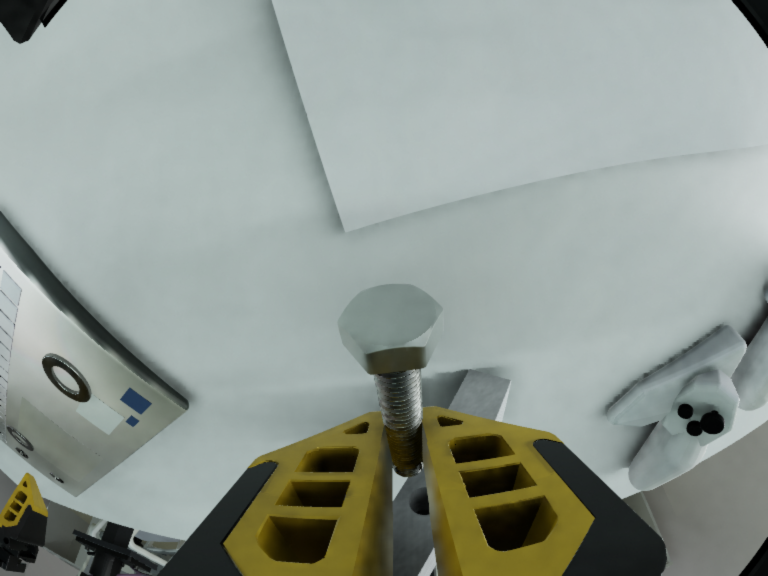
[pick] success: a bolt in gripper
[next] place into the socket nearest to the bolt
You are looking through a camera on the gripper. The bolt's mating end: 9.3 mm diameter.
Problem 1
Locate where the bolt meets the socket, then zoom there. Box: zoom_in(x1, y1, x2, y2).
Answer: zoom_in(290, 370, 480, 560)
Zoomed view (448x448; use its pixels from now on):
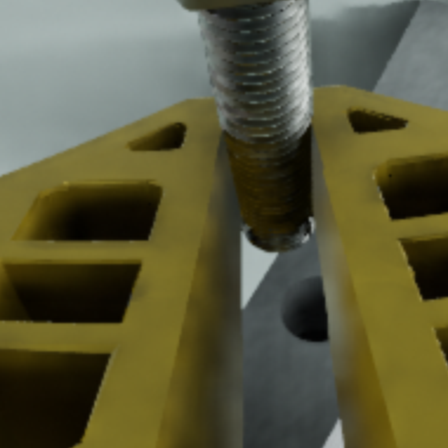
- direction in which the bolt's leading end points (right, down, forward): [0.10, 0.79, 0.61]
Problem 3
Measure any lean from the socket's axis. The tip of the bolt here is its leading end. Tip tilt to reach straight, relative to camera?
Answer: 6.7° toward the camera.
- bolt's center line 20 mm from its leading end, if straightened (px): (272, 132)
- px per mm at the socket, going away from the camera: 6.3
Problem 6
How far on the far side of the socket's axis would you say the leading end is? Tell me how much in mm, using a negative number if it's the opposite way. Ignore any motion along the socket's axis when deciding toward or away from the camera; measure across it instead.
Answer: 5.3
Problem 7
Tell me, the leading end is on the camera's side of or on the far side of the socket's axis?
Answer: far side
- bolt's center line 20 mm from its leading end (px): (270, 150)
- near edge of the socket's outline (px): (319, 342)
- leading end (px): (279, 223)
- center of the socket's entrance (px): (317, 308)
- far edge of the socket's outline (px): (316, 276)
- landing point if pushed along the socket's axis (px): (283, 277)
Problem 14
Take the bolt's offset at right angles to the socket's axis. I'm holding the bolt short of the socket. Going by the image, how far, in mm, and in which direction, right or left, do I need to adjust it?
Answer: 4.6 mm, right
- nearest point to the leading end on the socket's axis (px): (318, 257)
